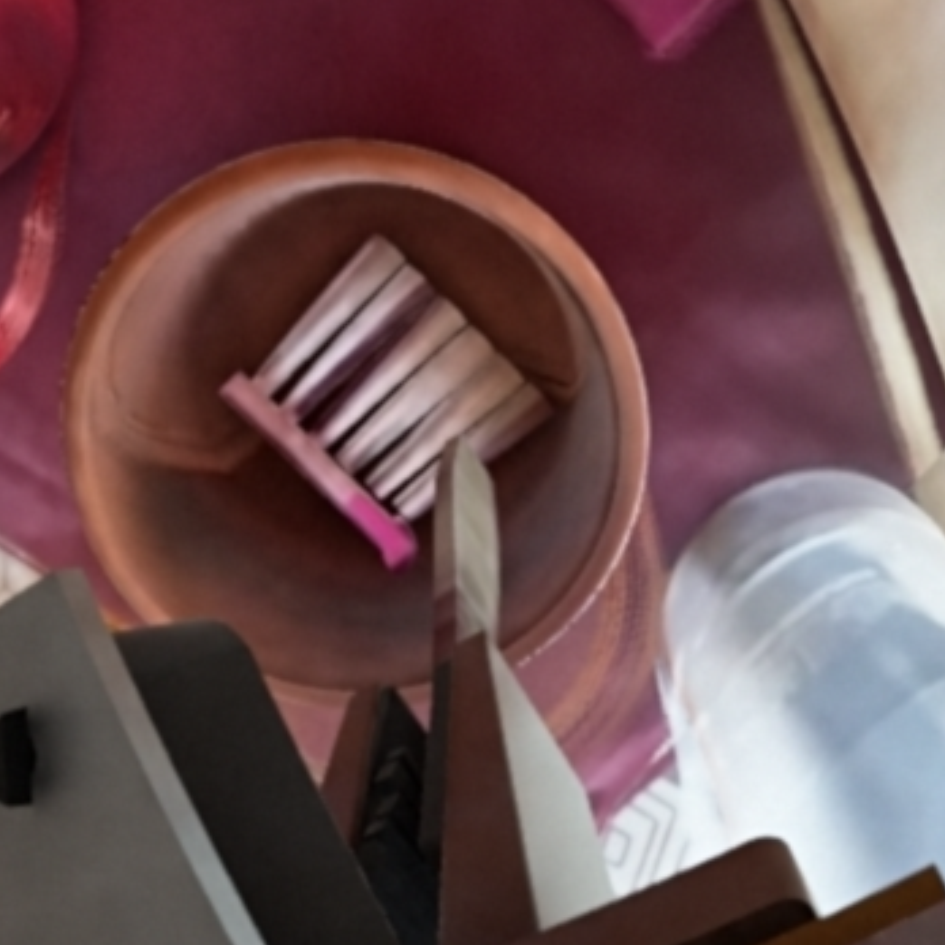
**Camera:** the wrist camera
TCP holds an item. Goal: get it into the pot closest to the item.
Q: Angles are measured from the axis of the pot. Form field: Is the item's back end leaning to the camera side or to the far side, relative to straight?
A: The back end leans 3° to the far side.

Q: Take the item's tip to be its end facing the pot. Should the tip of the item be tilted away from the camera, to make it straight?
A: Yes

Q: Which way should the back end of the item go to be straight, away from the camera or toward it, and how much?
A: Toward the camera, 3 degrees.

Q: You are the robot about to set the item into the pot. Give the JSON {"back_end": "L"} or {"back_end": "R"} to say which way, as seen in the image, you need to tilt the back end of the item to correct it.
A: {"back_end": "L"}

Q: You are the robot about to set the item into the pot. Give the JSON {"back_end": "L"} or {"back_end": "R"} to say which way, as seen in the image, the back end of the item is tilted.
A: {"back_end": "R"}

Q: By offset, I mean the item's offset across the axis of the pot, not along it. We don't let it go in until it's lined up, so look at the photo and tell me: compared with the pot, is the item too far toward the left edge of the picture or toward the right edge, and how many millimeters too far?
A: Toward the right edge, 26 mm

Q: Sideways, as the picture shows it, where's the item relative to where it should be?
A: Too far right
